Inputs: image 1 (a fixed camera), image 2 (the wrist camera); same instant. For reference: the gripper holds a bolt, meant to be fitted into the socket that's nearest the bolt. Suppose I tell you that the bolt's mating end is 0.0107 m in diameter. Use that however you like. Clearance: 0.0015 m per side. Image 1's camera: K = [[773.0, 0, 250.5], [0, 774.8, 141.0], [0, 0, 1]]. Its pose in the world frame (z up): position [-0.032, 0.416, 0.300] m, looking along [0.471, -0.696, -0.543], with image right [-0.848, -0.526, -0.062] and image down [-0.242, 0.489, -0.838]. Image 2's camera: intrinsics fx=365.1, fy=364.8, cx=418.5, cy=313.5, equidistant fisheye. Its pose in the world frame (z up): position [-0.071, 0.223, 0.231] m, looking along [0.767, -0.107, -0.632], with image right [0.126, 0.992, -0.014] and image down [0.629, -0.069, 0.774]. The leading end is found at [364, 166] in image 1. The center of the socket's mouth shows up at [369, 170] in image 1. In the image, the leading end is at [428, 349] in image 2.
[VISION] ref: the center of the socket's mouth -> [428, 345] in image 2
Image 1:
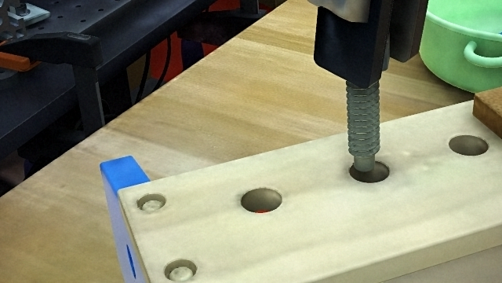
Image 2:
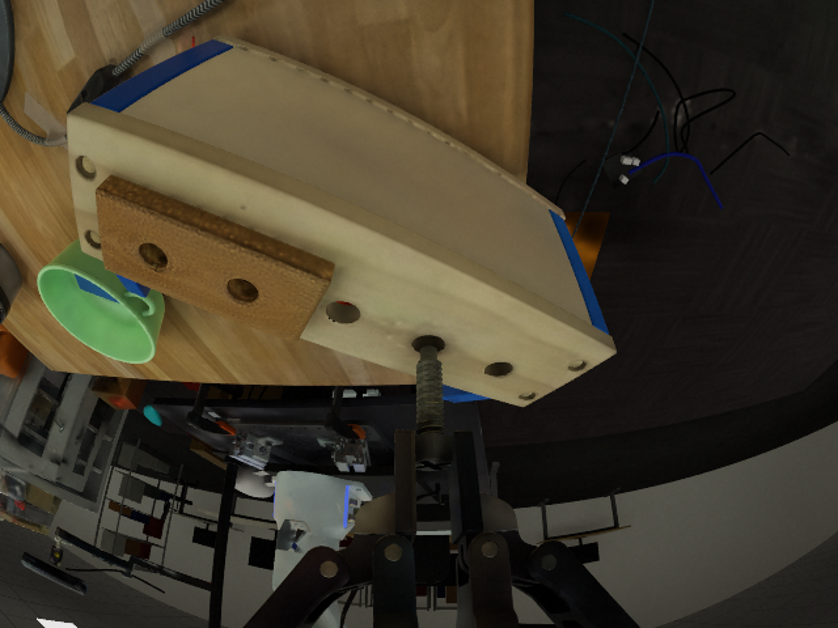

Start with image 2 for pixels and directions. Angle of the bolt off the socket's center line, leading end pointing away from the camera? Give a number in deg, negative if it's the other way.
-2

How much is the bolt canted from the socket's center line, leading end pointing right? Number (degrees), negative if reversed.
-1

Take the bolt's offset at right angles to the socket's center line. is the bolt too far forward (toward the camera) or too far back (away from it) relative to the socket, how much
too far back, 1.9 mm

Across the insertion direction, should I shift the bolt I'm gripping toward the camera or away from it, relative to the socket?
I should shift it toward the camera.

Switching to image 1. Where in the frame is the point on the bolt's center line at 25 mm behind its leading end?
[363, 105]

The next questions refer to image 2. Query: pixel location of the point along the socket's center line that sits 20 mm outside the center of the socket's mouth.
[428, 385]

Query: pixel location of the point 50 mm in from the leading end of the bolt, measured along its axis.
[431, 462]

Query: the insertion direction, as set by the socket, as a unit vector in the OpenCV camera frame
[0.01, -0.77, 0.63]

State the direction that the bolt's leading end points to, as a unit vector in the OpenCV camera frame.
[-0.01, -0.79, 0.61]

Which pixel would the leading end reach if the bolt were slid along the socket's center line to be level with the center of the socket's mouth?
[428, 347]

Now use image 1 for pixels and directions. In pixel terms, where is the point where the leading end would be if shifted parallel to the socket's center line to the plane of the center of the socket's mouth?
[364, 169]

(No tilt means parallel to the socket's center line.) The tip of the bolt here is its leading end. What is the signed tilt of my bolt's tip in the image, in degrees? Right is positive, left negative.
2°

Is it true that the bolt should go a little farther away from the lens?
No
